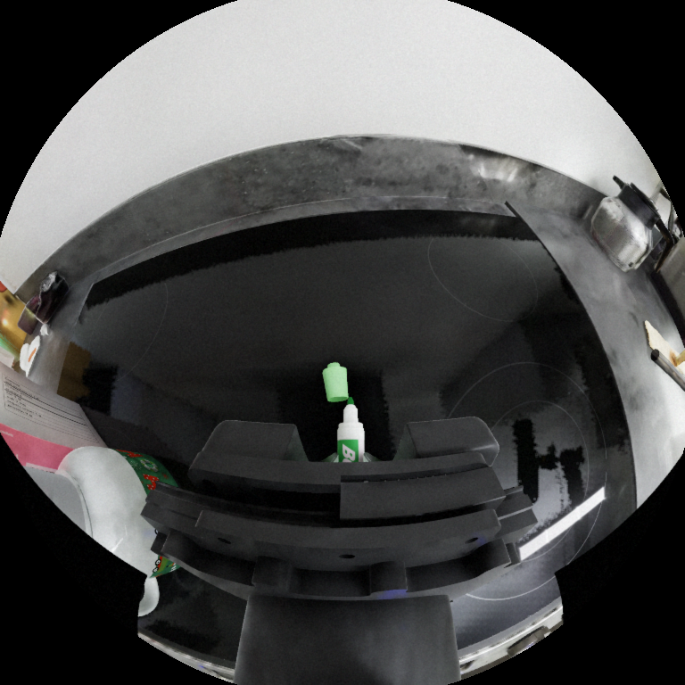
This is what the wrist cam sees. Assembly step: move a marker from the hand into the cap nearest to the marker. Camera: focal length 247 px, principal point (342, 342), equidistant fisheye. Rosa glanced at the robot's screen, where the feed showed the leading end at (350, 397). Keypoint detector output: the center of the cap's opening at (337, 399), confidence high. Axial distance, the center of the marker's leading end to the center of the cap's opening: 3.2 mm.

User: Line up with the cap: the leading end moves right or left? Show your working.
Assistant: Leading end at (350, 397), cap at (337, 399)
Gap along the axis ≈ 3.2 mm
Pushed straight in, it lands at (349, 392)
Its miss has a component of 12.7 px right
Scale that way ≈ 1.39 px/mm
Offset = 12.7 / 1.39 = 9.1 mm
So: Left
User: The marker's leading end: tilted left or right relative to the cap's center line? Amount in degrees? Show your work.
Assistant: Leading end at (350, 397)
30 mm back along its center line: (350, 440)
If it were straight, that would be at (356, 439)
The difference has a component of 6.0 px left
At about 1.53 px/mm, that's 6.0 / 1.53 = 3.9 mm
Its tail end leans asin(3.9 / 30) = 7° that way, so its leading end points right
So: Right, 7°
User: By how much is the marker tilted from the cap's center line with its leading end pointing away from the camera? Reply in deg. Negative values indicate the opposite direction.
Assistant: +2
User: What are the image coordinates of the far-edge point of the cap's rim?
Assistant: (338, 401)
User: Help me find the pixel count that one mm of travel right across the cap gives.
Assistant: 1.3
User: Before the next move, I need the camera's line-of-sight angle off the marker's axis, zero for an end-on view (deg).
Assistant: 74°
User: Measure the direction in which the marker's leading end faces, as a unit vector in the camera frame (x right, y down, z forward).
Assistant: [0.00, -0.87, 0.49]
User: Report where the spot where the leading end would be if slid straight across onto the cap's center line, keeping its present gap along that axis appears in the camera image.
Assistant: (338, 403)
